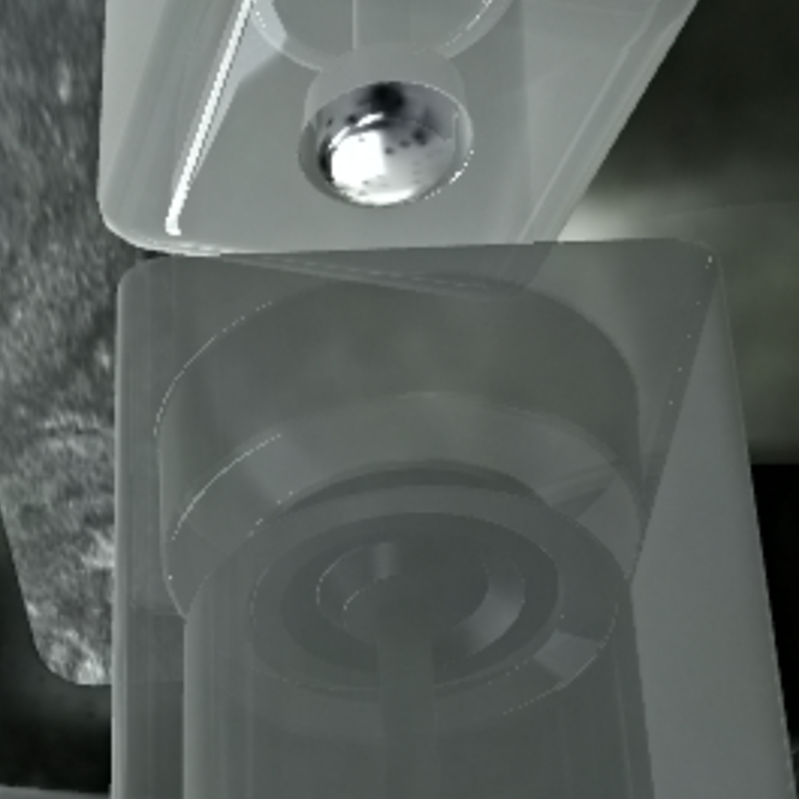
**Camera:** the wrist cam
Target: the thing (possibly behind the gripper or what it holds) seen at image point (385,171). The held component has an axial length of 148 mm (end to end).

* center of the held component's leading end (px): (393, 441)
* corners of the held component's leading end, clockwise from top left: (116, 252), (728, 228), (625, 600), (126, 611)
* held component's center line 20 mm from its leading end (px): (403, 629)
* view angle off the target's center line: 47.6 degrees
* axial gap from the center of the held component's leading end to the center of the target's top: 34.2 mm
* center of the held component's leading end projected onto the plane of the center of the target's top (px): (387, 136)
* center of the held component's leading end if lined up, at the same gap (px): (390, 472)
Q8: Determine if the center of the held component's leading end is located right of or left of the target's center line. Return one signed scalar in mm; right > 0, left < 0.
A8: 0.3
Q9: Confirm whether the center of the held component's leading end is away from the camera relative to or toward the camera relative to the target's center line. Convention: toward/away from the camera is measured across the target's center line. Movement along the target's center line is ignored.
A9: toward
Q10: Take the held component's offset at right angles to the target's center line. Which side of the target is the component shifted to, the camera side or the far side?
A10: The camera side, 4.4 mm.
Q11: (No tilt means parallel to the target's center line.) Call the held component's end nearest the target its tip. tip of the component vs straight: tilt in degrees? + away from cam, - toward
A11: +3.8°
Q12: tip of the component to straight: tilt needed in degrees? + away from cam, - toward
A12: -3.8°
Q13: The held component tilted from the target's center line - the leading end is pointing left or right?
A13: left
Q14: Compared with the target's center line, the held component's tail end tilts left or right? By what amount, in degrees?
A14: 1.7 degrees right
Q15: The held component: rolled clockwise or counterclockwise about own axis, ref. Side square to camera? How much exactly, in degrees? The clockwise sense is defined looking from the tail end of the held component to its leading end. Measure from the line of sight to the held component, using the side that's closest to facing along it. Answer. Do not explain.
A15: 6.7 degrees clockwise
